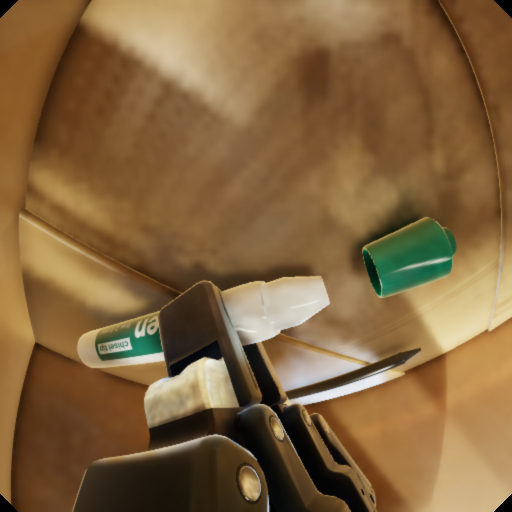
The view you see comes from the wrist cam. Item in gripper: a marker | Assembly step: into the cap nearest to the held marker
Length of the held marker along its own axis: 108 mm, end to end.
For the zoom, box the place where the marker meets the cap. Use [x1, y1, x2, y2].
[210, 160, 430, 380]
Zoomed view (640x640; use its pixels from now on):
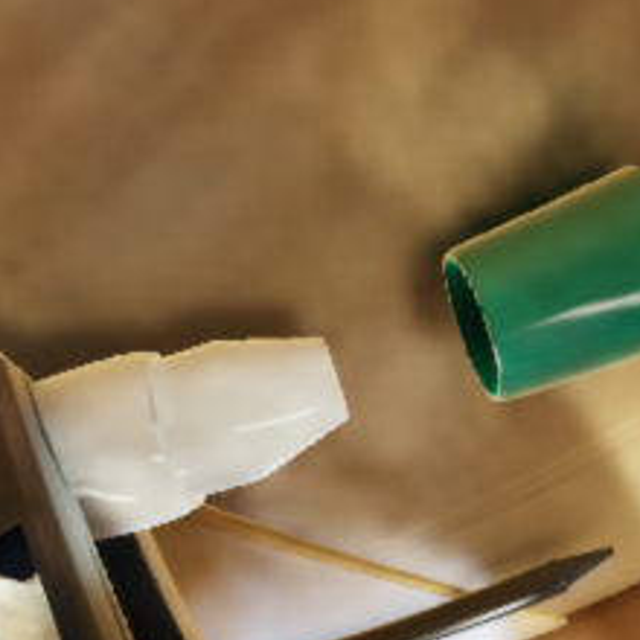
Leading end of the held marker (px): [336, 377]
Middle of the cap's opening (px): [471, 327]
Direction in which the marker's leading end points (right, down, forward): [0.91, -0.33, -0.24]
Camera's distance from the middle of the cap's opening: 7.3 cm
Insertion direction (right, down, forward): [0.91, -0.33, -0.24]
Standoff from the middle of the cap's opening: 14.7 mm
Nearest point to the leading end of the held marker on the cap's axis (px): [336, 376]
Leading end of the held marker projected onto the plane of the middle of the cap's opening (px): [477, 327]
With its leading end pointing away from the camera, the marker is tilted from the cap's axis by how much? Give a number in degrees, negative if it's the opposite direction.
0
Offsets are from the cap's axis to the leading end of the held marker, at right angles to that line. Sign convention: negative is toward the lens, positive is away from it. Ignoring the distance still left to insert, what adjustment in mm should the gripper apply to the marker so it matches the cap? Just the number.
3.0
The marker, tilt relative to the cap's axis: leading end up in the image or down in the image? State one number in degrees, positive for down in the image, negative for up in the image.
0
